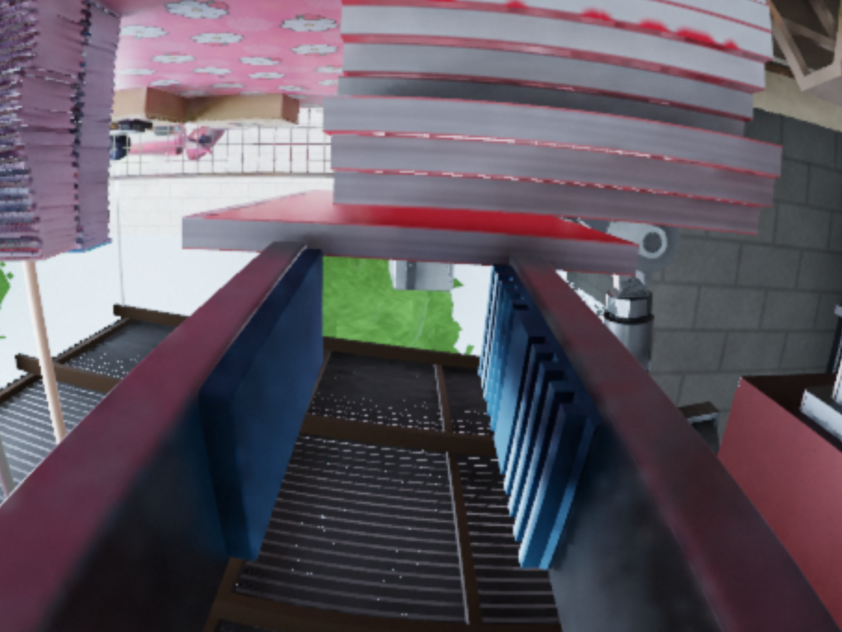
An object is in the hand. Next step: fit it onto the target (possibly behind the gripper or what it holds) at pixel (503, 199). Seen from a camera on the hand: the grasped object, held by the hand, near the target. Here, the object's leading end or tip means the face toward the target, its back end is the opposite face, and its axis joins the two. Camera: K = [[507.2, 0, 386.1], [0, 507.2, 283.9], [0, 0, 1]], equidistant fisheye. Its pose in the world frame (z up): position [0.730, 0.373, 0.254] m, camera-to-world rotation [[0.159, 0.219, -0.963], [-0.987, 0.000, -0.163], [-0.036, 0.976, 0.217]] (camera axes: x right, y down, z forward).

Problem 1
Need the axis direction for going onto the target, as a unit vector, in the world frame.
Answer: [0.00, 0.00, -1.00]
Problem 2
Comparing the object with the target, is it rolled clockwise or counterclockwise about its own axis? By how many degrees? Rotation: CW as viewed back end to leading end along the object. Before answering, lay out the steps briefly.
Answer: Across its leading end, its midline runs from [272, 197] to [544, 213]
Matched to the target, that would run from [273, 197] to [544, 213]
So it's rolled about 0°
Answer: 0°
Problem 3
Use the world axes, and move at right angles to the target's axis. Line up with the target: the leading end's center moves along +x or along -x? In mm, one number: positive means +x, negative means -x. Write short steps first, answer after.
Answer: Move right ≈ 27.2 mm, along [0.29, -0.96, 0.00]
Move to the far side ≈ 2.8 mm, along [-0.96, -0.29, 0.00]
x: 27.2 × 0.29 + 2.8 × -0.96 = 5.2 mm
Answer: 5.2
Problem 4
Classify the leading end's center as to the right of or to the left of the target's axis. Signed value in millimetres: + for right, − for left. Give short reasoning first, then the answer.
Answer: Leading end at [409, 203], target at [503, 199]
Gap along the axis ≈ 2.6 mm
Pushed straight on, it lands at [409, 194]
Its miss has a component of 94.3 px left
Scale that way ≈ 3.46 px/mm
Offset = 94.3 / 3.46 = 27.3 mm
Answer: -27.3
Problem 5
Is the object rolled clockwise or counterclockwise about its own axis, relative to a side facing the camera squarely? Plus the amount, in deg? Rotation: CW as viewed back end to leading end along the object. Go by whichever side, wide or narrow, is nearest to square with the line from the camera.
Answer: 1° clockwise
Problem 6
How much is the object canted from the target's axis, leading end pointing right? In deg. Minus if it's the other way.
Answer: 1
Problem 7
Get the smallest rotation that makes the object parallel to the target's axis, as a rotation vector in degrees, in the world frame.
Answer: [1, 0, 0]
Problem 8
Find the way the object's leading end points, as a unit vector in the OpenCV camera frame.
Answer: [0.05, -0.97, -0.22]
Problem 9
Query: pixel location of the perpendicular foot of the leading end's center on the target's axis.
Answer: [502, 208]
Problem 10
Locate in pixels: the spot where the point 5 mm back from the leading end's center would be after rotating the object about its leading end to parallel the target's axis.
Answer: [408, 220]
